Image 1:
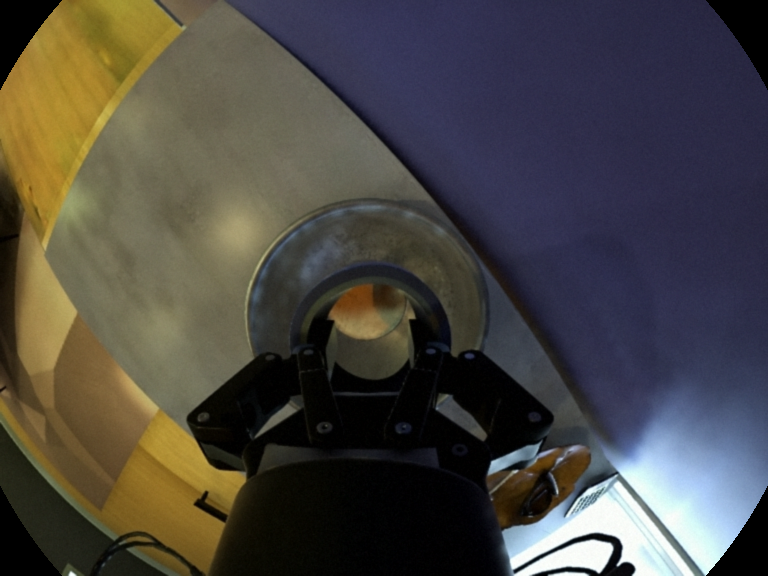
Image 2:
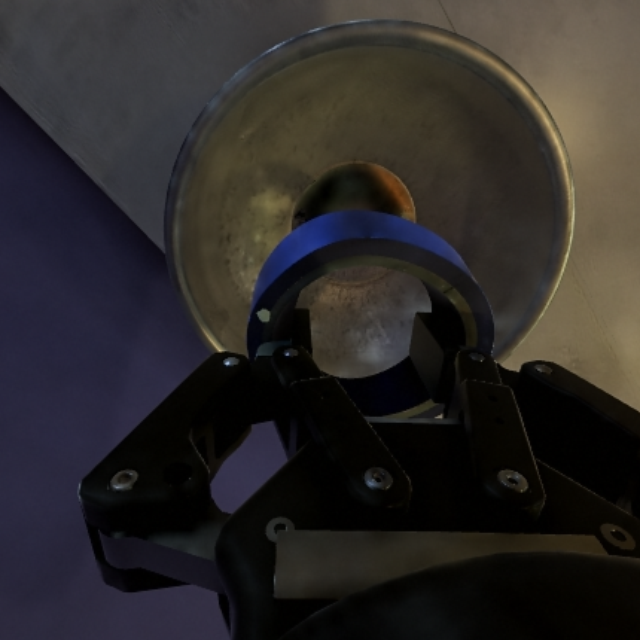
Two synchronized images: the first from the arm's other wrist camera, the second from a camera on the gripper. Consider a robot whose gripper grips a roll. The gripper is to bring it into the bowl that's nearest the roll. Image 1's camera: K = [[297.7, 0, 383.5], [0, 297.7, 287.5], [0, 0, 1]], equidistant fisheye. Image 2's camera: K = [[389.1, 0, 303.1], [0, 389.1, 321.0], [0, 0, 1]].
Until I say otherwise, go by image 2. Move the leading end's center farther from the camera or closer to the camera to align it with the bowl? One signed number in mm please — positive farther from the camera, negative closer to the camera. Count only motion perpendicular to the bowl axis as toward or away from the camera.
-10.0
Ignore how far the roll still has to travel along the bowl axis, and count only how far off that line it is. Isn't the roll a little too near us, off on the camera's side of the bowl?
No
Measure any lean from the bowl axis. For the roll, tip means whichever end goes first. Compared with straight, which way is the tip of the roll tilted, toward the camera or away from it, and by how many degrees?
Toward the camera, 5°
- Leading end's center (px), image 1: (371, 336)
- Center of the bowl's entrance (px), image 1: (370, 331)
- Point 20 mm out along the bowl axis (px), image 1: (371, 342)
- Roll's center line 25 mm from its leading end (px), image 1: (373, 350)
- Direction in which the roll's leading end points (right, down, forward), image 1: [-0.08, -0.16, 0.98]
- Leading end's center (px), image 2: (360, 317)
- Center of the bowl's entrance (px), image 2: (358, 267)
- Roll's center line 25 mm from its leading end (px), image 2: (364, 352)
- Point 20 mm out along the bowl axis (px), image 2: (360, 283)
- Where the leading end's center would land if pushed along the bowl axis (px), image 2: (356, 286)
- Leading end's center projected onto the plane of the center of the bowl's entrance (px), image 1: (369, 319)
